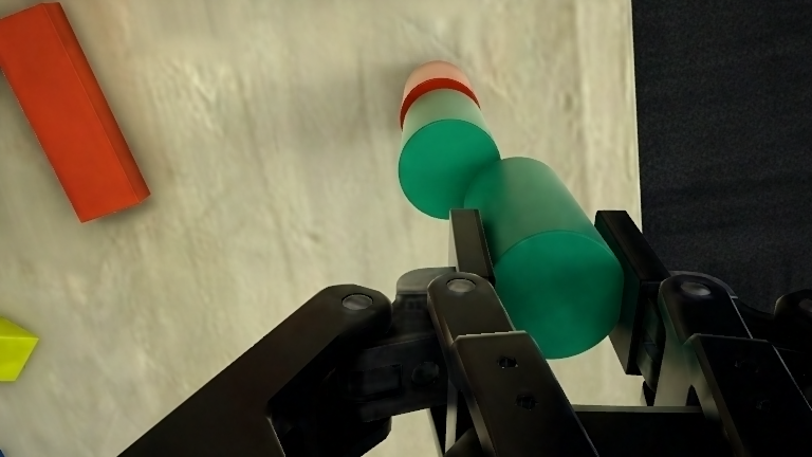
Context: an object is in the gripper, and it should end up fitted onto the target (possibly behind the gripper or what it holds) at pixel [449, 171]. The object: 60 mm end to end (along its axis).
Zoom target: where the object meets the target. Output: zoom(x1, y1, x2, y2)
zoom(300, 20, 640, 360)
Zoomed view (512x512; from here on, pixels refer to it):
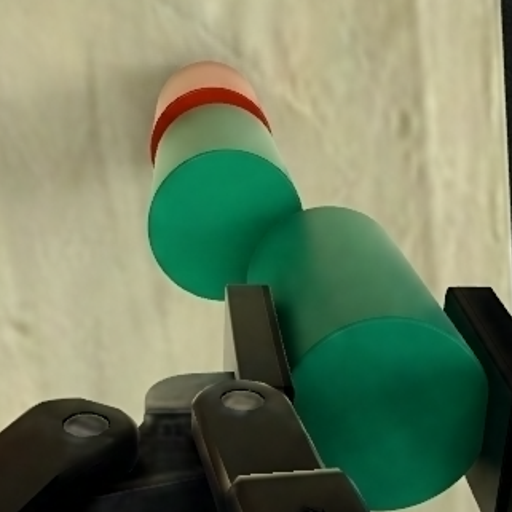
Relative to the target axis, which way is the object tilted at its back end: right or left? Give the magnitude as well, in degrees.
right, 1°
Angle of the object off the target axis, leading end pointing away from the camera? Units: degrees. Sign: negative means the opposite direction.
-1
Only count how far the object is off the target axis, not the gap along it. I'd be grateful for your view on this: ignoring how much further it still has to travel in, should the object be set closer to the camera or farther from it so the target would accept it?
closer
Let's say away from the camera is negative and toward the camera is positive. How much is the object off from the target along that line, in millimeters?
-14.9 mm
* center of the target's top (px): x=225, y=227
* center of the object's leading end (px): x=324, y=281
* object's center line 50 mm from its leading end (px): x=372, y=390
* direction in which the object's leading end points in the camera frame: [0.01, -0.34, 0.94]
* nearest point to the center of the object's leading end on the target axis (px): x=226, y=230
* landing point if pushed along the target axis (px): x=323, y=278
